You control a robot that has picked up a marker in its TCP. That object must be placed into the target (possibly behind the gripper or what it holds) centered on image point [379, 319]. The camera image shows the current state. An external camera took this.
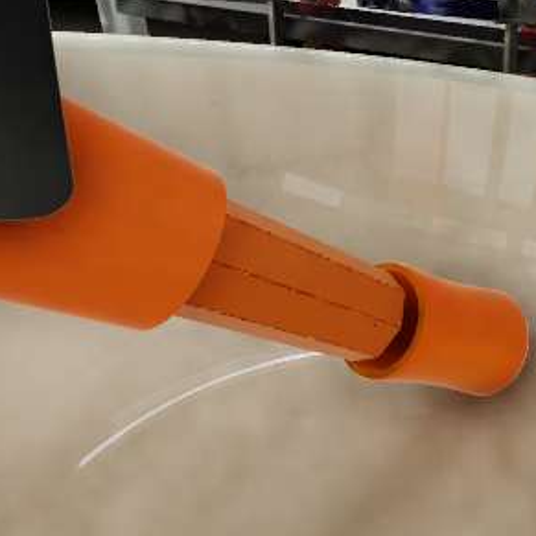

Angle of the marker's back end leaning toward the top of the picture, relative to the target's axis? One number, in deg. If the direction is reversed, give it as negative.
6

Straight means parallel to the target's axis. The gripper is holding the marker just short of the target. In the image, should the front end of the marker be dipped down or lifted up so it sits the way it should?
up

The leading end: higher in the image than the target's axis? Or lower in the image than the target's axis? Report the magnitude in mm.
higher, 0.2 mm

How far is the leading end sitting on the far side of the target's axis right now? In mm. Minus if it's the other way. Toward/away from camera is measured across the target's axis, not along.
0.0
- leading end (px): (370, 316)
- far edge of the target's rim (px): (344, 312)
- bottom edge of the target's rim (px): (366, 370)
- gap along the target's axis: 1.8 mm
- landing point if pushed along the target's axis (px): (379, 318)
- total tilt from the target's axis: 6 degrees
